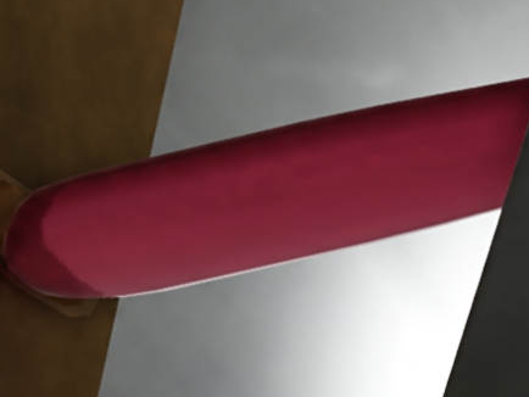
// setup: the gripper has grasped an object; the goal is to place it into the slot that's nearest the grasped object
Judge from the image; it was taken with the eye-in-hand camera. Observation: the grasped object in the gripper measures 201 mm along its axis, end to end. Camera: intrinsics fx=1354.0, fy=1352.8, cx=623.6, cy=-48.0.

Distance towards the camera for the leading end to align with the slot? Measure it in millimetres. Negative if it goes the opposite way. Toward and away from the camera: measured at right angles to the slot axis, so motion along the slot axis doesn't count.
-4.1
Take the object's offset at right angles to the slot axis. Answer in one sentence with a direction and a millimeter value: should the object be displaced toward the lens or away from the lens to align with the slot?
It should be displaced 4.1 mm away from the lens.
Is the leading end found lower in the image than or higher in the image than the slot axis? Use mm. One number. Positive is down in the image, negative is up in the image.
1.4
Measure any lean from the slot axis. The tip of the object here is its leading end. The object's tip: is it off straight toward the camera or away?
Toward, by 3°.
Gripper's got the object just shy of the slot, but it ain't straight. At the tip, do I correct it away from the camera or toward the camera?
Away
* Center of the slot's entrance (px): [34, 244]
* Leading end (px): [17, 259]
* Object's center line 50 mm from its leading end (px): [437, 162]
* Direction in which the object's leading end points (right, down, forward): [-0.95, 0.24, 0.19]
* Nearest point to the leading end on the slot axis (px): [41, 242]
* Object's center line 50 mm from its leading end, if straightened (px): [434, 191]
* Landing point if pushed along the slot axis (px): [10, 260]
